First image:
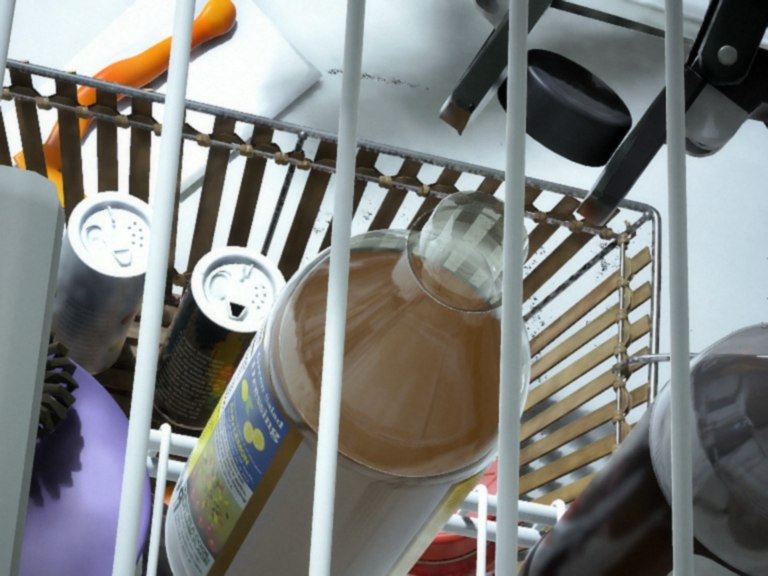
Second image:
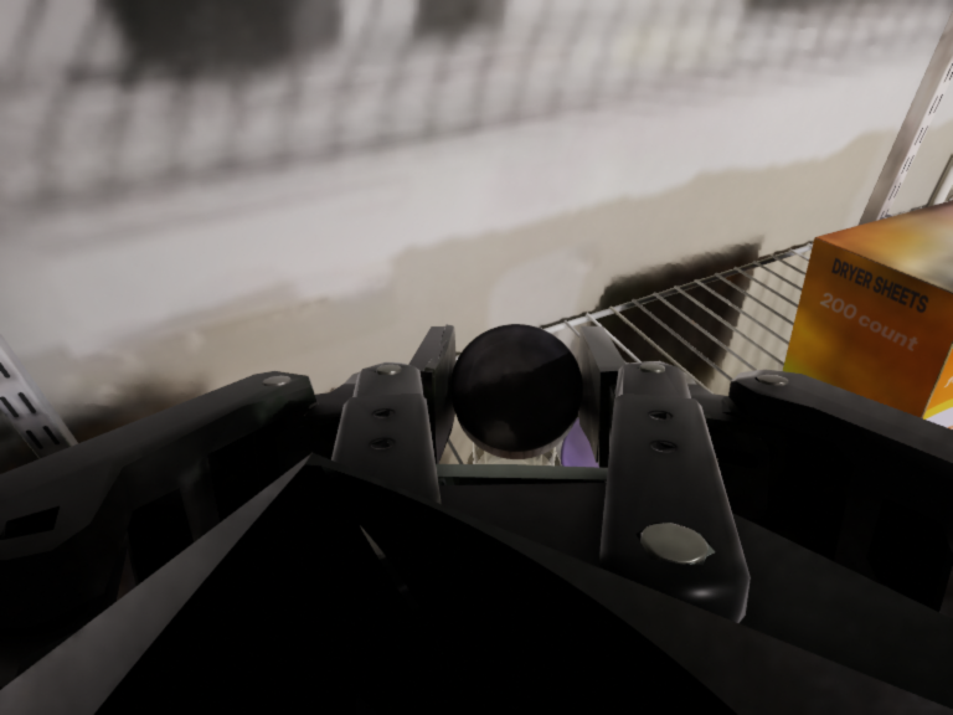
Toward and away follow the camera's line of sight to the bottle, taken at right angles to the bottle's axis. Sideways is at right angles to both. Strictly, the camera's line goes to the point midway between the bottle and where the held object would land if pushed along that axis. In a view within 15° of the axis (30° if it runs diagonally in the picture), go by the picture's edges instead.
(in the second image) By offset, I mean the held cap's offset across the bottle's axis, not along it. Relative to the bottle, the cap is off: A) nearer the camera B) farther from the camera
A
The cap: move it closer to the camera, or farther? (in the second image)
Farther
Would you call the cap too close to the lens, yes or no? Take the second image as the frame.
Yes
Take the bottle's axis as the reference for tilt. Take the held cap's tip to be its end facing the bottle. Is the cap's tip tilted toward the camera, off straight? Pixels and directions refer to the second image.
No.
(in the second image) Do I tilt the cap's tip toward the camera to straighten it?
Yes.
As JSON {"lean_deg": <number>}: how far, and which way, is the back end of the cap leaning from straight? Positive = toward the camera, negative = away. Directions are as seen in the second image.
{"lean_deg": 31.5}
